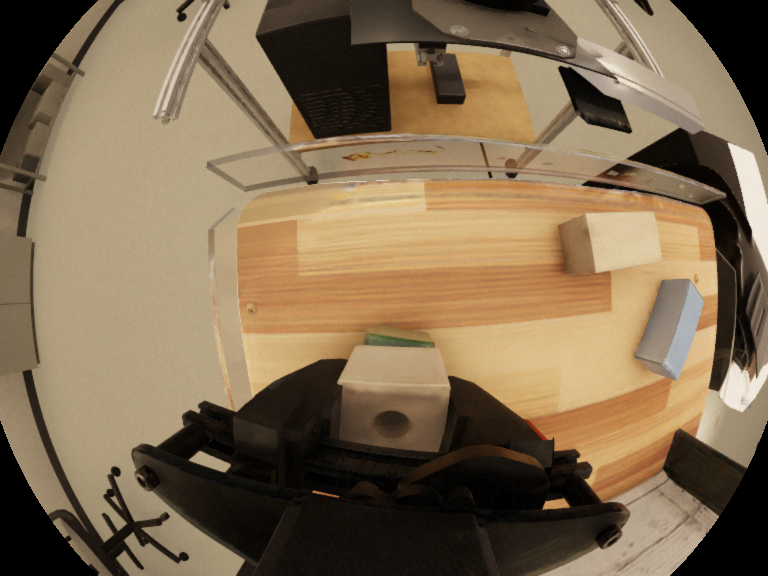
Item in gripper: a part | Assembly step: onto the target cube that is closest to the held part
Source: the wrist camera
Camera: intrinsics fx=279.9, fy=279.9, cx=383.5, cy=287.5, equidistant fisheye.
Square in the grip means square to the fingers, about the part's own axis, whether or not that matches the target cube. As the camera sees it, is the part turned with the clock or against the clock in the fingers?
against

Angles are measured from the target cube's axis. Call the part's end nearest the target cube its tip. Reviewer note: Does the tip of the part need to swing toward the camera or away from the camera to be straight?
The tip needs to swing 9° away from the camera.

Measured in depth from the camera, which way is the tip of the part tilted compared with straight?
Toward the camera

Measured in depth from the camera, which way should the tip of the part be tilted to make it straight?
Away from the camera

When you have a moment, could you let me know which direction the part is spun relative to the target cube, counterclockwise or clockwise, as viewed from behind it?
Counterclockwise
